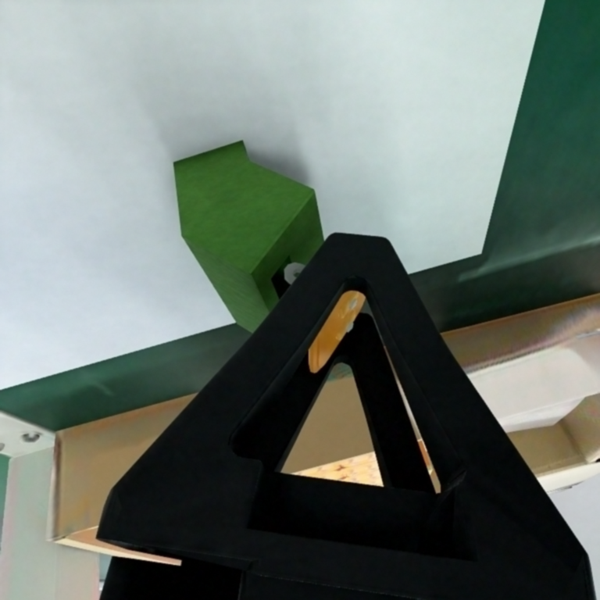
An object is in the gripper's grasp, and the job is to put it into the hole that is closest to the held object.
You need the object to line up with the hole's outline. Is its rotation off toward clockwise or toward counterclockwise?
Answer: It's off toward clockwise.
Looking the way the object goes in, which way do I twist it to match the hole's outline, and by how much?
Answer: Counterclockwise, 8°
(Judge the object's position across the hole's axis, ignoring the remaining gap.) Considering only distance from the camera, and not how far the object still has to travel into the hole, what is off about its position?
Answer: It is too close to the camera
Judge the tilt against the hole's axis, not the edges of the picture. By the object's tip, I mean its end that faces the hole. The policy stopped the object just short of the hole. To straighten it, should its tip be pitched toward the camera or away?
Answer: Its tip should be pitched away from the camera.
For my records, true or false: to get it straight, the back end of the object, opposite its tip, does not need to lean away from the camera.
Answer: True
